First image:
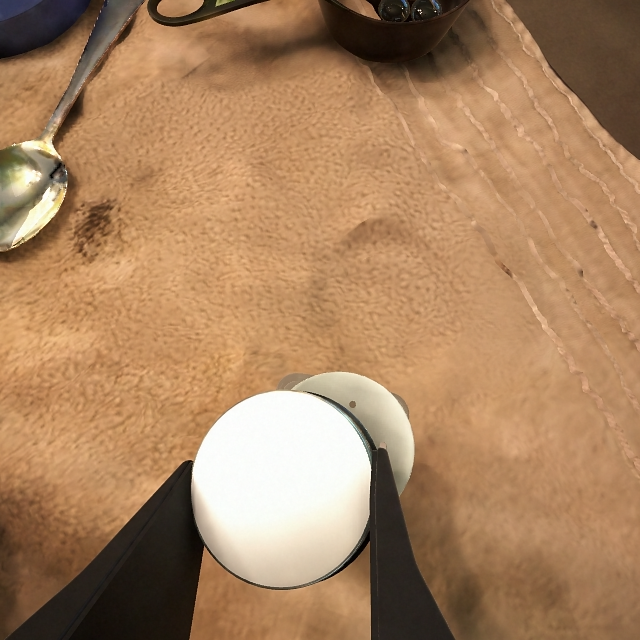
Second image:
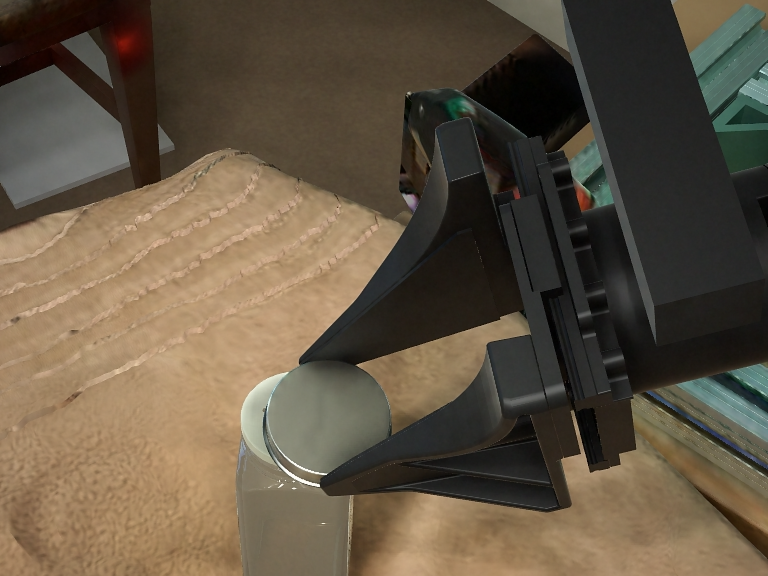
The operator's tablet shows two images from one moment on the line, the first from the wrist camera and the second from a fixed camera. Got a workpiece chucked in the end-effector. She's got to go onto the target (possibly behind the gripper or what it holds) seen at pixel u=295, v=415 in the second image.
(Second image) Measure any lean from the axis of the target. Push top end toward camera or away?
away
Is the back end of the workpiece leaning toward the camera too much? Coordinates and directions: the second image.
Yes
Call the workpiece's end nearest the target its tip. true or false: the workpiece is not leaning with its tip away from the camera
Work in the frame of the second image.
false
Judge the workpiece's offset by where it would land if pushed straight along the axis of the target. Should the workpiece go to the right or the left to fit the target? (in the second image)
It should go to the left.
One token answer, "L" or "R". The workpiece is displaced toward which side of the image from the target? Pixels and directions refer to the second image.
R
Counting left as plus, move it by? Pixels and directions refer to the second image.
10.8 mm
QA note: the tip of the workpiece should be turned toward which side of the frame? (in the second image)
Right
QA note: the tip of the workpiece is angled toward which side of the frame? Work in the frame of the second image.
Left
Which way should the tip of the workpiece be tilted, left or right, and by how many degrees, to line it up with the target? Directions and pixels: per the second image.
Right, 3 degrees
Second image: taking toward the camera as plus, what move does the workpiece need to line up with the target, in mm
-11.6 mm
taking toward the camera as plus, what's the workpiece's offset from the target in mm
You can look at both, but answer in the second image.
+11.6 mm
